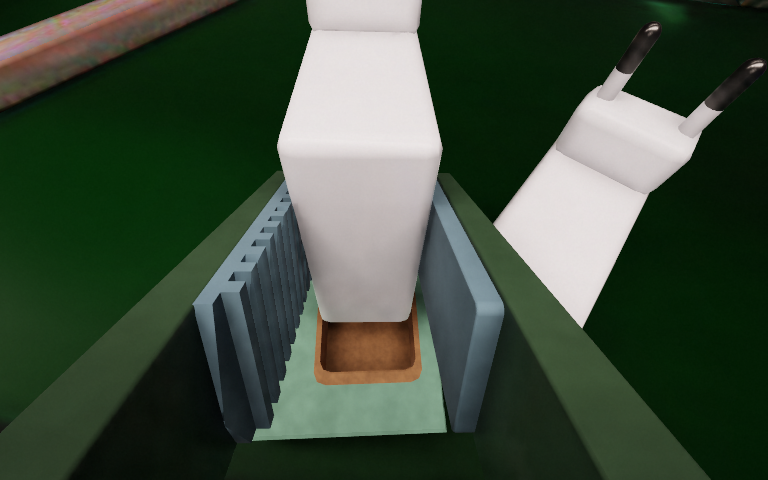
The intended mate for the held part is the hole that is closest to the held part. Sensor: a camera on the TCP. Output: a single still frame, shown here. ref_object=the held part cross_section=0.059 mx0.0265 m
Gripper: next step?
Tilt the held part's rear end 9.2° nearer to the camera, pivoting on its leading end. Shift the held part 9.1 mm nearer to the camera. Then guide it straight in.

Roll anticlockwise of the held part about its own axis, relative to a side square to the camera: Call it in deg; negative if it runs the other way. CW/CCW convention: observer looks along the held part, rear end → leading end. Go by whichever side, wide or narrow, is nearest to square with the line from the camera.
-1.5
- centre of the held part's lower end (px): (366, 247)
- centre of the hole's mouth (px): (367, 276)
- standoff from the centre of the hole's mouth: 5.0 mm
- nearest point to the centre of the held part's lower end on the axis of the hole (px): (366, 271)
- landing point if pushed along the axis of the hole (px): (366, 254)
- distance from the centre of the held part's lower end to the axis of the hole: 9.1 mm
